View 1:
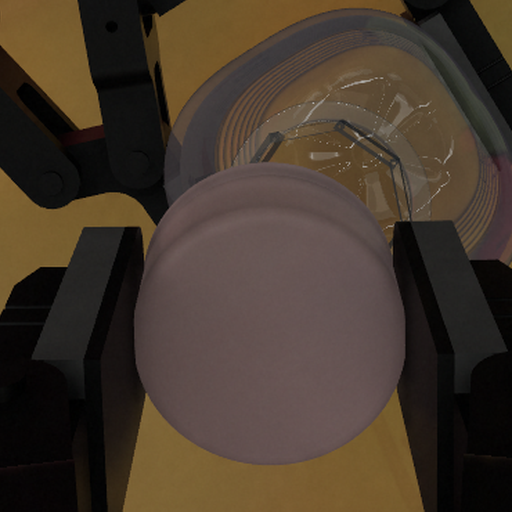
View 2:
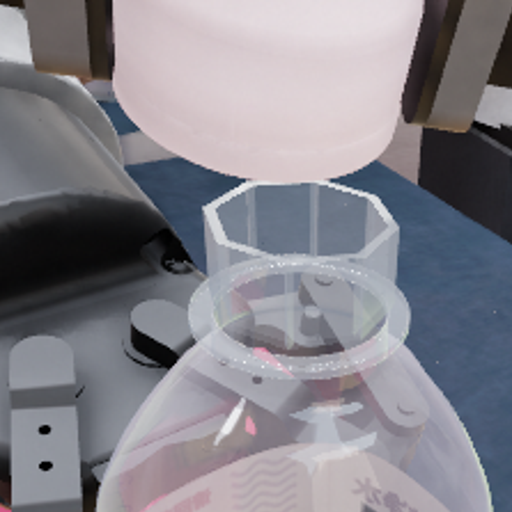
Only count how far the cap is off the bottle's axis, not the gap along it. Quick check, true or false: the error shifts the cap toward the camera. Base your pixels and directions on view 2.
True
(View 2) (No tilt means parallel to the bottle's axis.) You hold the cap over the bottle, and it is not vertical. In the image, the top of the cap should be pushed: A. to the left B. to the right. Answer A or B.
A
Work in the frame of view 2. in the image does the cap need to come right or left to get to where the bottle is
right
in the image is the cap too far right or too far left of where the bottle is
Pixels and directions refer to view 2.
too far left
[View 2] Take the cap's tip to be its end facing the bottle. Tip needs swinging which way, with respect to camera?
Toward the camera.
